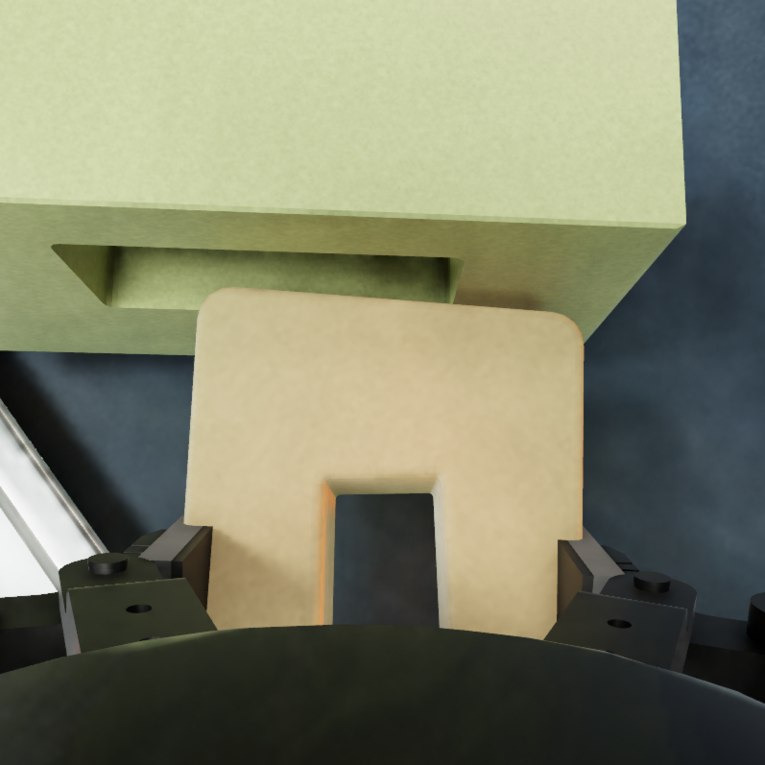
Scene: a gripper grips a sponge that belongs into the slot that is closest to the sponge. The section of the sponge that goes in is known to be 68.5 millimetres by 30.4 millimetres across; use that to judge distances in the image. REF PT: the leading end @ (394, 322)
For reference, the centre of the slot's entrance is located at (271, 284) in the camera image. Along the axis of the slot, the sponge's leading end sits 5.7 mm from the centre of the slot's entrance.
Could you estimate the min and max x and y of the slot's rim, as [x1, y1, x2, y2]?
[46, 243, 465, 317]
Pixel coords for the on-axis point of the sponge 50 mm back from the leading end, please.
(375, 585)
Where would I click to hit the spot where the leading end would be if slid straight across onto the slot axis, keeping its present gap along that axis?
(270, 313)
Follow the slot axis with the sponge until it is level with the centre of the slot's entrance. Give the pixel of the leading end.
(395, 294)
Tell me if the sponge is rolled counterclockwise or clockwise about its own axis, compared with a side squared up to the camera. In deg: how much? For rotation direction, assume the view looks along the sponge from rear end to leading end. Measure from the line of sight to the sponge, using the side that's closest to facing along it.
Counterclockwise, 1°
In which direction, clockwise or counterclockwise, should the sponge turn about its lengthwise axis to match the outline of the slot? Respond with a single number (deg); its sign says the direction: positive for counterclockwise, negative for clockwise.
-1
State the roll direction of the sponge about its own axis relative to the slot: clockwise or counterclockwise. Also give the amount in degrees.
Counterclockwise, 1°
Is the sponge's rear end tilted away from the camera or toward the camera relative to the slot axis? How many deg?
Away, 1°
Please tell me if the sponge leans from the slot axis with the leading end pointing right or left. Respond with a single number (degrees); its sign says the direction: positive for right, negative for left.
+3
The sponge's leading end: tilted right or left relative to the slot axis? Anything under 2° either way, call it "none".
Right
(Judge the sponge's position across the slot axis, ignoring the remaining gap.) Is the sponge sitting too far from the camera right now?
Yes
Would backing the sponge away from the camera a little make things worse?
Yes
